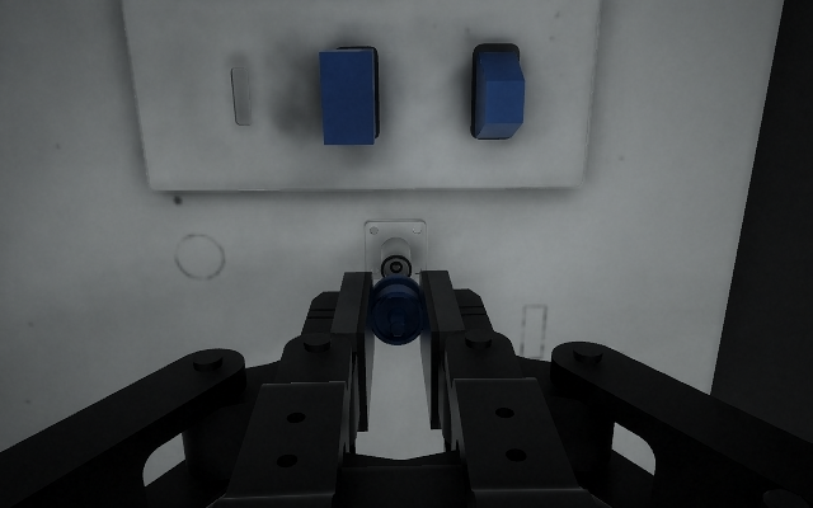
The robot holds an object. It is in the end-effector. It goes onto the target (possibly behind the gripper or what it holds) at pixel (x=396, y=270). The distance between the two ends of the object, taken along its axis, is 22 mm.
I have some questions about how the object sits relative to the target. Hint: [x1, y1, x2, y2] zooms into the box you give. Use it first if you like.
[320, 230, 480, 390]
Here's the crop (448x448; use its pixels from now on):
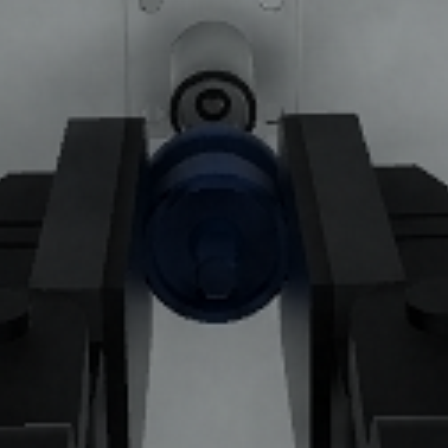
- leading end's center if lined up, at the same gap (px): (214, 145)
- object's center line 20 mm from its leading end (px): (215, 269)
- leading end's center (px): (214, 199)
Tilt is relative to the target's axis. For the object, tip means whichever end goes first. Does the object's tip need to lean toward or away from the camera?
It needs to lean toward the camera.
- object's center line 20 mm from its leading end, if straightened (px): (217, 300)
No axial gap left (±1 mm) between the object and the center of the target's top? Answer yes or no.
no
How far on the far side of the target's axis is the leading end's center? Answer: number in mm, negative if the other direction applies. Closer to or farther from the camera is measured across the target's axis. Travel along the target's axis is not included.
5.3
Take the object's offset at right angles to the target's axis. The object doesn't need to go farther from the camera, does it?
No, it doesn't.
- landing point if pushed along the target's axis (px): (213, 165)
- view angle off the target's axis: 22 degrees
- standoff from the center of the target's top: 7.9 mm
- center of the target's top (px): (213, 113)
